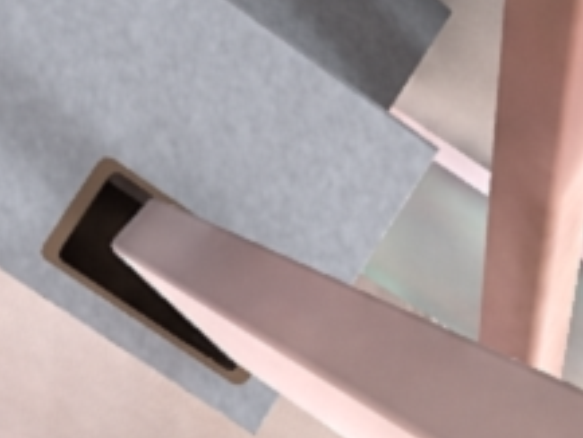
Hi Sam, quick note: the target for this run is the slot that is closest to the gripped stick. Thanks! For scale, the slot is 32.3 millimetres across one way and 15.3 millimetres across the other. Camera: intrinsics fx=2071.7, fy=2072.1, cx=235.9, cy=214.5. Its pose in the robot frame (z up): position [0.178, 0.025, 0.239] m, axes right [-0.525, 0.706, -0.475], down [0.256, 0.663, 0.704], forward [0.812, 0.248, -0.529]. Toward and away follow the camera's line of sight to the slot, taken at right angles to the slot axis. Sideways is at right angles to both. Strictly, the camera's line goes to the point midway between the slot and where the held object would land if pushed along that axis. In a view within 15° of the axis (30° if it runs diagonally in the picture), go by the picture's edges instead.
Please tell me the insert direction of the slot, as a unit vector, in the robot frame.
[0.90, 0.00, -0.44]
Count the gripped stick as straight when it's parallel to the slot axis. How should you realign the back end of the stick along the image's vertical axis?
Tilt it up
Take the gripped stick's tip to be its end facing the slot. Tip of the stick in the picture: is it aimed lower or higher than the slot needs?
higher
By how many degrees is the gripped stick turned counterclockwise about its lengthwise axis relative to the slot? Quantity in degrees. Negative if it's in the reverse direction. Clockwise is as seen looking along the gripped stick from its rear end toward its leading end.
-9
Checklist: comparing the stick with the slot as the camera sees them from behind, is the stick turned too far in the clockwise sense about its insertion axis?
Yes
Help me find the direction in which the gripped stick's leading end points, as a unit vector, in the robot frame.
[0.89, 0.00, -0.46]
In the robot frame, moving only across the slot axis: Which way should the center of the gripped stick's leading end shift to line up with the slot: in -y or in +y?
-y
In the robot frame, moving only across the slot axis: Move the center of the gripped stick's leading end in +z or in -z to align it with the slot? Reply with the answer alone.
+z
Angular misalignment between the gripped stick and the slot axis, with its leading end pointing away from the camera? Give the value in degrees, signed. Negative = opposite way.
0
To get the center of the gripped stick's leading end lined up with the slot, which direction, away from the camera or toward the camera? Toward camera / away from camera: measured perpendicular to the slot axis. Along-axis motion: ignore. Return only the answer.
toward
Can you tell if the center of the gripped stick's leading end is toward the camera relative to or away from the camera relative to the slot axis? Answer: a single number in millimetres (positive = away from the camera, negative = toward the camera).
3.4
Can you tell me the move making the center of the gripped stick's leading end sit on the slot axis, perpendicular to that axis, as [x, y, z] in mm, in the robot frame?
[0.6, -3.1, 1.1]
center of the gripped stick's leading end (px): [197, 281]
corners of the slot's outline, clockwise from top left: [113, 168], [289, 288], [232, 374], [55, 256]
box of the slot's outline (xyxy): [55, 168, 289, 374]
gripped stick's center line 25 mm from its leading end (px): [239, 305]
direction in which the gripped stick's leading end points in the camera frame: [-0.25, -0.10, 0.96]
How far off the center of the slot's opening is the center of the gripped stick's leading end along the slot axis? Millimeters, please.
Hard to tell when looking along the axis: about 0 to 11 mm. A side view would help.
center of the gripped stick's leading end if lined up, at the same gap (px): [176, 273]
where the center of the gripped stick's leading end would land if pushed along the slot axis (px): [194, 280]
